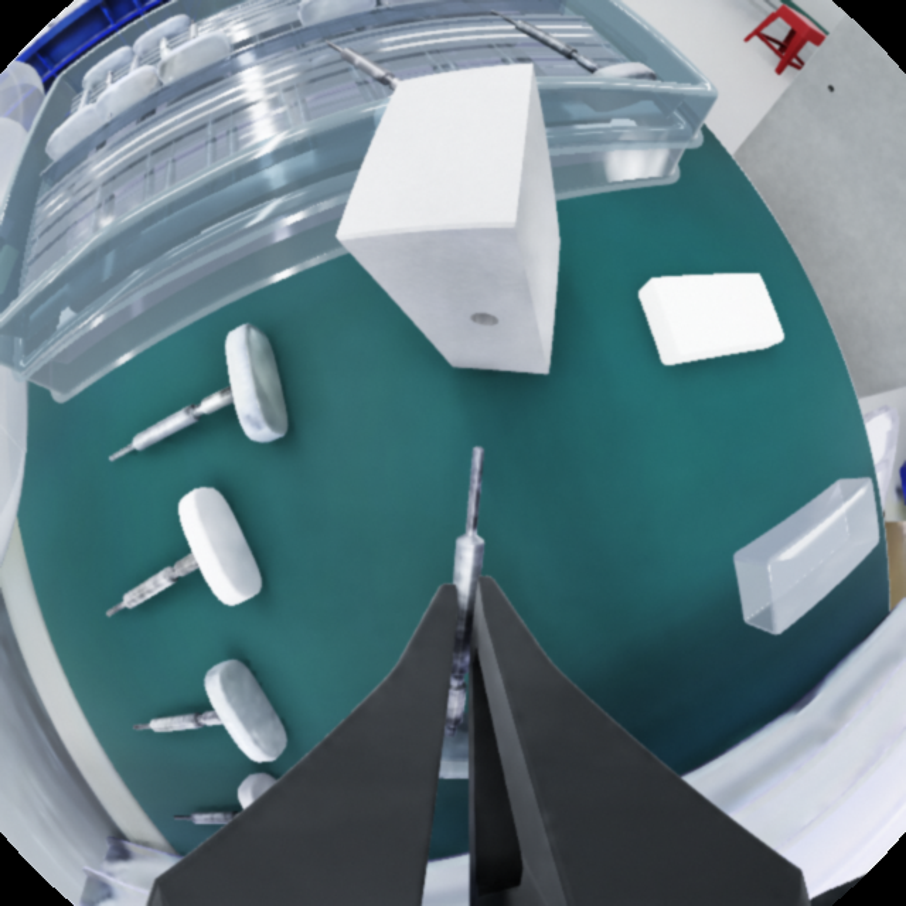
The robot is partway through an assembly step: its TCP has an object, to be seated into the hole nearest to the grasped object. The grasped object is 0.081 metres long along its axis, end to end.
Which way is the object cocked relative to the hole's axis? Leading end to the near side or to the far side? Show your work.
If it were straight, the object would be seen about 83° from end-on
It's seen about 94° from end-on
Its tail end leans 94 - 83 = 11° to the far side, so its leading end points to the near side
=> near side
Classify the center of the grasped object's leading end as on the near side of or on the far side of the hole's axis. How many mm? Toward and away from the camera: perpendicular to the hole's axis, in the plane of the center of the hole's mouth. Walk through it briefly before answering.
Leading end at (478, 447), hole at (484, 319)
Gap along the axis ≈ 28.6 mm
Pushed straight in, it lands at (498, 314)
Its miss has a component of 7.3 px to the near side
Scale that way ≈ 1.92 px/mm
Offset = 7.3 / 1.92 = 3.8 mm
=> 3.8 mm to the near side
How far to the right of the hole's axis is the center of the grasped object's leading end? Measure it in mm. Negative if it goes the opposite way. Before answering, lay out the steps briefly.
Leading end at (478, 447), hole at (484, 319)
Gap along the axis ≈ 28.6 mm
Pushed straight in, it lands at (498, 314)
Its miss has a component of 12.7 px right
Scale that way ≈ 4.65 px/mm
Offset = 12.7 / 4.65 = 2.7 mm
=> 2.7
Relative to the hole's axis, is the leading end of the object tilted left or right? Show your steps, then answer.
Leading end at (478, 447)
50 mm back along its center line: (457, 665)
If it were straight, that would be at (439, 684)
The difference has a component of 16.1 px right
At about 4.59 px/mm, that's 16.1 / 4.59 = 3.5 mm
Its tail end leans asin(3.5 / 50) = 4° that way, so its leading end points left
=> left
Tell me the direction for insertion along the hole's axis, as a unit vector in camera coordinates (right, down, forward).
[0.16, -0.98, 0.09]
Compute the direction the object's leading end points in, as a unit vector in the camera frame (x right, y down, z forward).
[0.08, -0.99, -0.09]
